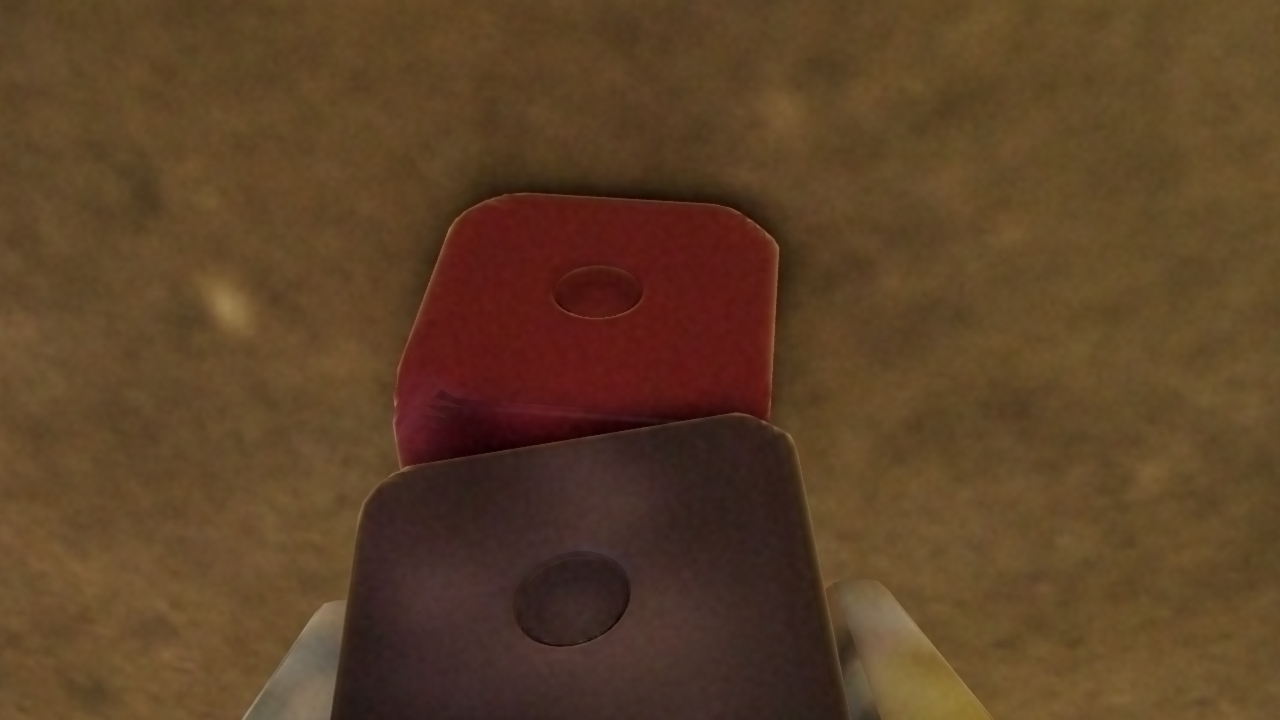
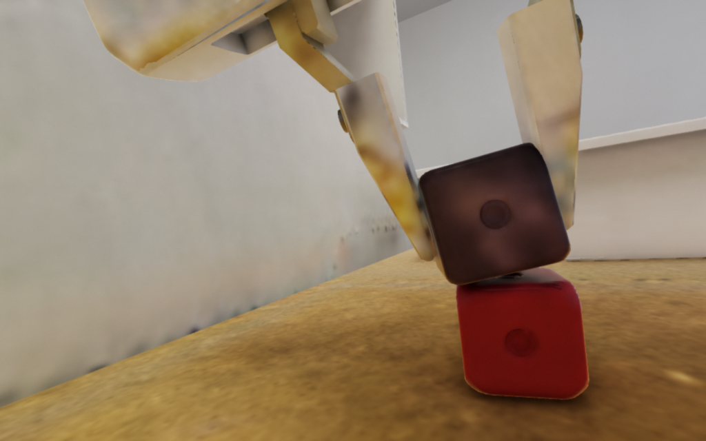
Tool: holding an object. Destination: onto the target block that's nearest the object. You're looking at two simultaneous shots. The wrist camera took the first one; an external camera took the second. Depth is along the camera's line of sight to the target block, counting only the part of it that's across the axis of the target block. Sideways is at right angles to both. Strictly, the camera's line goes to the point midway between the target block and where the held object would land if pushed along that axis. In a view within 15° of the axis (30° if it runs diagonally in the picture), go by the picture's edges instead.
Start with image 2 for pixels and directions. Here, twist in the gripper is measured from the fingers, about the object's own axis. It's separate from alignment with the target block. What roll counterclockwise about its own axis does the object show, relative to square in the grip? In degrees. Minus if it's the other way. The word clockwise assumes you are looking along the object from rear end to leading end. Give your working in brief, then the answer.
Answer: Across its leading end, its midline runs from (444, 279) to (549, 254)
Square in the fingers, that would run from (444, 277) to (552, 255)
So it's rolled about 10° counterclockwise
Answer: 10
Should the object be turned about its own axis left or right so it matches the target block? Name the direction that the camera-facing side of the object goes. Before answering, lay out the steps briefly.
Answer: Across its leading end, its midline runs from (444, 279) to (549, 254)
Matched to the target block, that would run from (444, 277) to (552, 255)
So it's rolled about 10° right
Answer: Left
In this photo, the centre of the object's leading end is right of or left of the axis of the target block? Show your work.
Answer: Leading end at (495, 267), target block at (507, 275)
Gap along the axis ≈ 3.0 mm
Pushed straight on, it lands at (496, 276)
Its miss has a component of 10.3 px left
Scale that way ≈ 3.26 px/mm
Offset = 10.3 / 3.26 = 3.2 mm
Answer: Left
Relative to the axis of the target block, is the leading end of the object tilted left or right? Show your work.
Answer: Leading end at (495, 267)
30 mm back along its center line: (471, 181)
If it were straight, that would be at (486, 178)
The difference has a component of 15.2 px left
At about 3.18 px/mm, that's 15.2 / 3.18 = 4.8 mm
Its rear end leans asin(4.8 / 30) = 9° that way, so its leading end points right
Answer: Right
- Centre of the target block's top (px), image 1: (577, 540)
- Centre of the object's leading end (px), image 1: (608, 566)
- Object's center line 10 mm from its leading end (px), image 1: (612, 657)
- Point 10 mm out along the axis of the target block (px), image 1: (561, 627)
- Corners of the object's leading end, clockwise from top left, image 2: (439, 272), (529, 250), (576, 260), (451, 289)
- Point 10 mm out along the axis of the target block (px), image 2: (503, 245)
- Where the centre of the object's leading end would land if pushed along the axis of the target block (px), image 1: (612, 541)
